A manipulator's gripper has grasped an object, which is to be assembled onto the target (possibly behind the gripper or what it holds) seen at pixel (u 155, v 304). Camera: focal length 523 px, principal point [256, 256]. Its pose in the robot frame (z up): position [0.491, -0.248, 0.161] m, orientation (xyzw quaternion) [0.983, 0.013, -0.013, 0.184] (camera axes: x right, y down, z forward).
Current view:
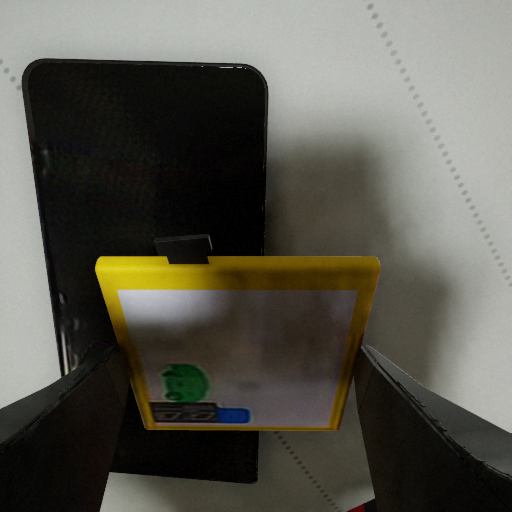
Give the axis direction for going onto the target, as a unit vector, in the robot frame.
[0.00, 0.00, -1.00]

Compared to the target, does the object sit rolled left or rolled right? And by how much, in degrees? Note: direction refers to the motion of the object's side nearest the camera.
0.6° left

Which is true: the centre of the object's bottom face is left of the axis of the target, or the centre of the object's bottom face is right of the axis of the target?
Right

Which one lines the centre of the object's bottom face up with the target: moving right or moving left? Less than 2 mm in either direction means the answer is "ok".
Left

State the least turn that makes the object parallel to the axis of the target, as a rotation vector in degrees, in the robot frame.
[-25, -2, 0]

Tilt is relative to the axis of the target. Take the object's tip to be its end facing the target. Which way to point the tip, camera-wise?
Away from the camera.

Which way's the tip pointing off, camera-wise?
Toward the camera.

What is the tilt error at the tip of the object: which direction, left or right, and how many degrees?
Left, 7.8°

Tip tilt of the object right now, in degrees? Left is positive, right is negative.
+7.8°

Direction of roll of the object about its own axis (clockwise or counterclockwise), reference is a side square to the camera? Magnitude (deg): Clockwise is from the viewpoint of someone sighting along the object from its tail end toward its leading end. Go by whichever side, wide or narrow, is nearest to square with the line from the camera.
2.3° counterclockwise

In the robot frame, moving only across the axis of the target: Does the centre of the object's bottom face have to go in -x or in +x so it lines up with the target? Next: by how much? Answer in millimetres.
30.0 mm -x

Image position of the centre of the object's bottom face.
[240, 352]

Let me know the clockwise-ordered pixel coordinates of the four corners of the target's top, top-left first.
[15, 56], [270, 62], [258, 484], [72, 477]

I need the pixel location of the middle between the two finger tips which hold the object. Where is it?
[240, 339]

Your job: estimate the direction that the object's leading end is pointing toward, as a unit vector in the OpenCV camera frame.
[0.01, -0.72, 0.70]

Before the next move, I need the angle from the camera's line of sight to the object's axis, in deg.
56.4

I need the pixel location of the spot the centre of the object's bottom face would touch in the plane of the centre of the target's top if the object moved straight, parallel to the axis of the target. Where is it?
[245, 306]
